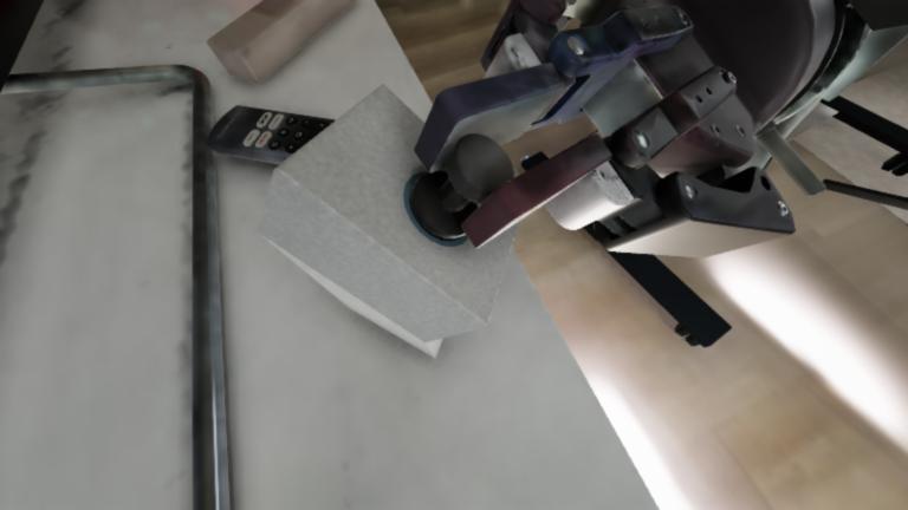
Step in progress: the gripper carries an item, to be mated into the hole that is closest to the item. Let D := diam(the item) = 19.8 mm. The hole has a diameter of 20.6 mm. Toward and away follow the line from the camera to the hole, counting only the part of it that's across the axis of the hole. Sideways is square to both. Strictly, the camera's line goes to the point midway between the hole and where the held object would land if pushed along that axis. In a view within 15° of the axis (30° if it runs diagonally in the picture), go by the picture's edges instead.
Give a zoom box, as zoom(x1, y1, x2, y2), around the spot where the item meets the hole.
zoom(380, 130, 530, 280)
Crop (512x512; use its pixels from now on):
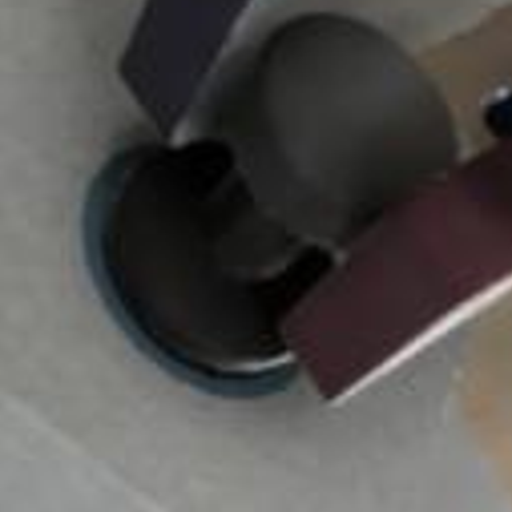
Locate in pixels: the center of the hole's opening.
(210, 266)
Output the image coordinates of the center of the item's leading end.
(217, 262)
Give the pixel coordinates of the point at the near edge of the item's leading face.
(140, 327)
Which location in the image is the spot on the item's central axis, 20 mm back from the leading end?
(350, 128)
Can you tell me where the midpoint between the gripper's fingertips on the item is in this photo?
(272, 164)
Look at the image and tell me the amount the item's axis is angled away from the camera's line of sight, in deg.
39°
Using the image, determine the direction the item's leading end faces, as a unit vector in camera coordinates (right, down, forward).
[-0.47, 0.31, 0.82]
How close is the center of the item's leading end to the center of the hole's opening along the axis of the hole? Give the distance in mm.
1 mm
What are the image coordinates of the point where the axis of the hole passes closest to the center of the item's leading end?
(219, 258)
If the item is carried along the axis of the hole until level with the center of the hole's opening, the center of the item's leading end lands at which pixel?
(207, 270)
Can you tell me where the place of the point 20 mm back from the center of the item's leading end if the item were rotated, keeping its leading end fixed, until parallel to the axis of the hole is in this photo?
(380, 125)
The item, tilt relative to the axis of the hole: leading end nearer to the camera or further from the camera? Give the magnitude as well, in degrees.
further, 8°
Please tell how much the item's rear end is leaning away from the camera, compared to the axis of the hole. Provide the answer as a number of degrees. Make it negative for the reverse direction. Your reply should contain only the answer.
-8
